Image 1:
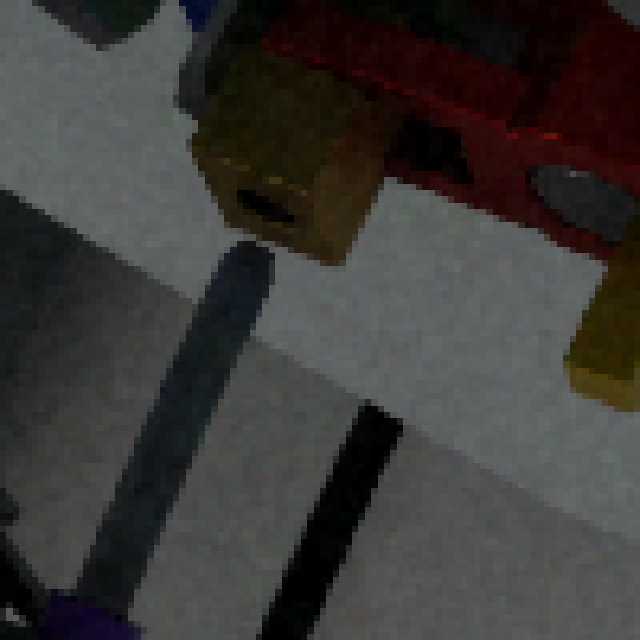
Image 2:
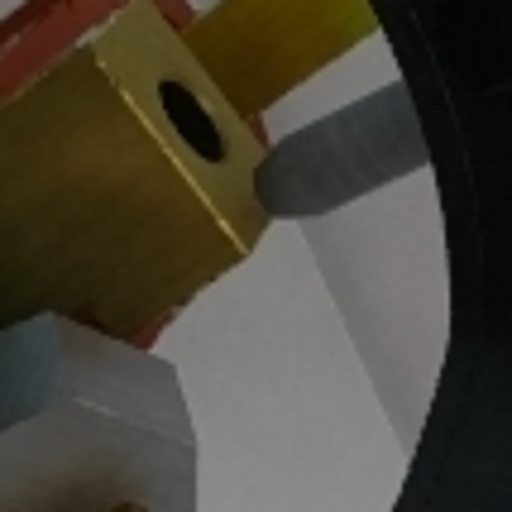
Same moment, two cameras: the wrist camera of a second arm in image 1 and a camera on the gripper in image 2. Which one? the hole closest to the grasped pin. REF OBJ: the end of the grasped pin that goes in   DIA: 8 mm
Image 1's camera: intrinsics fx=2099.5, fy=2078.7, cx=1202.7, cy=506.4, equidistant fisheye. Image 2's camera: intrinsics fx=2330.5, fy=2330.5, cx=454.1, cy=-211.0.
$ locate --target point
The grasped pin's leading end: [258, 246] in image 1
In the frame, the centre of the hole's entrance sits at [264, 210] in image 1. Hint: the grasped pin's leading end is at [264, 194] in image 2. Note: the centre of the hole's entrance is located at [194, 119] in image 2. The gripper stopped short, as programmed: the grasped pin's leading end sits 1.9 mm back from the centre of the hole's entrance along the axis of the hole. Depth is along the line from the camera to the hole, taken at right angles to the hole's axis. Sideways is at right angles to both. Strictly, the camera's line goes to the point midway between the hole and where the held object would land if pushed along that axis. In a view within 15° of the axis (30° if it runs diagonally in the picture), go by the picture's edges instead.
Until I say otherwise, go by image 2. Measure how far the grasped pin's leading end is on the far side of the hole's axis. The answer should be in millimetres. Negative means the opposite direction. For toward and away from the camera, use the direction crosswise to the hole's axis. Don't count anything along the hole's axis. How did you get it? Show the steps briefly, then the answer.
Image 2: leading end at [264, 194], hole at [194, 119]
Image 1: leading end at [258, 246], hole at [264, 210]
Let g be the gap along the axis, d the offset away from image 2's camera, and s the offset downward in image 2
s ≈ 9.3 mm
In image 2 it looks 1.3 mm out along the axis: 0.93 g + 0.37 d - 0.01 s = 1.3
In image 1 it looks 1.6 mm across the axis (right is positive): 0.96 d + 0.27 s = 1.6
Solving: g = 1.9 mm, d = -0.9 mm
Answer: -0.9
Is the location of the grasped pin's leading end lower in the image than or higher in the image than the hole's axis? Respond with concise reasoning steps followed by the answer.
Leading end at [264, 194], hole at [194, 119]
Gap along the axis ≈ 1.9 mm
Pushed straight in, it lands at [249, 205]
Its miss has a component of 101.8 px down in the image
Scale that way ≈ 10.92 px/mm
Offset = 101.8 / 10.92 = 9.3 mm
Answer: lower
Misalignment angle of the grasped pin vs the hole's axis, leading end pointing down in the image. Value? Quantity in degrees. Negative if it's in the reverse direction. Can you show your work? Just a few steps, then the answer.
Leading end at [264, 194]
10 mm back along its center line: [358, 148]
If it were straight, that would be at [350, 134]
The difference has a component of 16.8 px down in the image
At about 11.11 px/mm, that's 16.8 / 11.11 = 1.5 mm
Its tail end leans asin(1.5 / 10) = 9° that way, so its leading end points up in the image
Answer: -9
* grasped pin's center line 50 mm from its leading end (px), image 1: [104, 592]
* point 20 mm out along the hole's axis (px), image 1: [195, 344]
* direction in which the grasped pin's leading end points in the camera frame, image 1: [0.35, -0.91, 0.21]
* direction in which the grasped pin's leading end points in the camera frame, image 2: [-0.86, 0.45, 0.23]
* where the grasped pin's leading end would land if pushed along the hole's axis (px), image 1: [264, 234]
